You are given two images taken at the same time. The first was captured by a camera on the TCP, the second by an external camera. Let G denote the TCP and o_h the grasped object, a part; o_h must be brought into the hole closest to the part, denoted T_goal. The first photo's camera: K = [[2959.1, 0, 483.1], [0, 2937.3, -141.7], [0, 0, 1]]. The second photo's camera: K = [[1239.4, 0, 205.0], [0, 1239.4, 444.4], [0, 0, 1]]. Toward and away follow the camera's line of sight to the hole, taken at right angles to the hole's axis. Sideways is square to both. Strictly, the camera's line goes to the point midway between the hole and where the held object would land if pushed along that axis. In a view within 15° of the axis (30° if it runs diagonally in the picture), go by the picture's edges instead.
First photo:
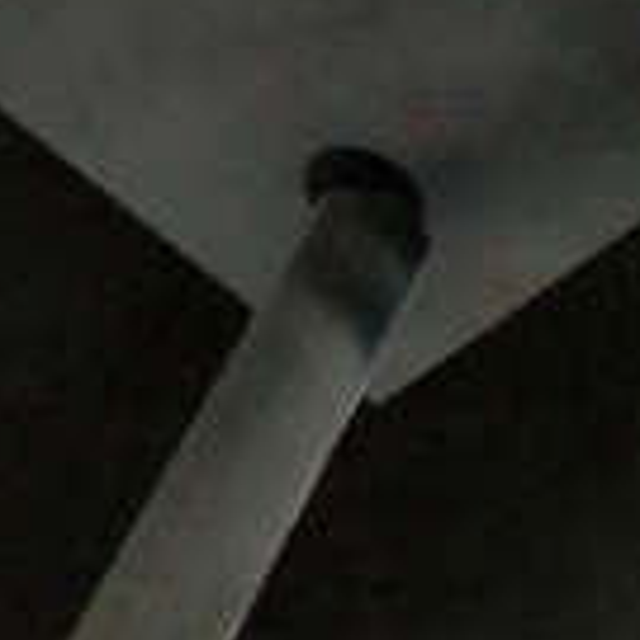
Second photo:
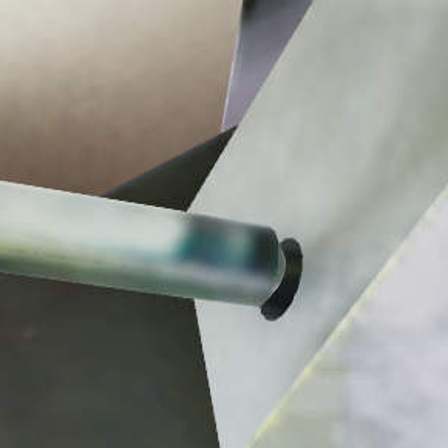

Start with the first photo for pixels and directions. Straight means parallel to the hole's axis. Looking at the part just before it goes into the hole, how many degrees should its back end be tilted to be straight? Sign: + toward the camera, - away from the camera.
+7°
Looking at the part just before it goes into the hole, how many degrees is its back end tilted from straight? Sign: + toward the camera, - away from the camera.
-7°
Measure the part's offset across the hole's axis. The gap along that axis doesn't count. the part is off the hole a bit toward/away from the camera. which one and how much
toward, 1.9 mm
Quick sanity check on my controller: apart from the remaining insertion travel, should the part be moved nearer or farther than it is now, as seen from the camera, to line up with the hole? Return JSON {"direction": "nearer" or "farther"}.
{"direction": "farther"}
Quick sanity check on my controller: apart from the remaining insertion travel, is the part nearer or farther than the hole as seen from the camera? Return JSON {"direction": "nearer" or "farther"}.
{"direction": "nearer"}
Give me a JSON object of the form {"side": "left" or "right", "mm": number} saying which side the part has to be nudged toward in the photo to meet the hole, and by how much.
{"side": "left", "mm": 2.0}
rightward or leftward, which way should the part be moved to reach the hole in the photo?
leftward
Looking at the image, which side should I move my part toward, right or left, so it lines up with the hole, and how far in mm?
Left, 2.0 mm
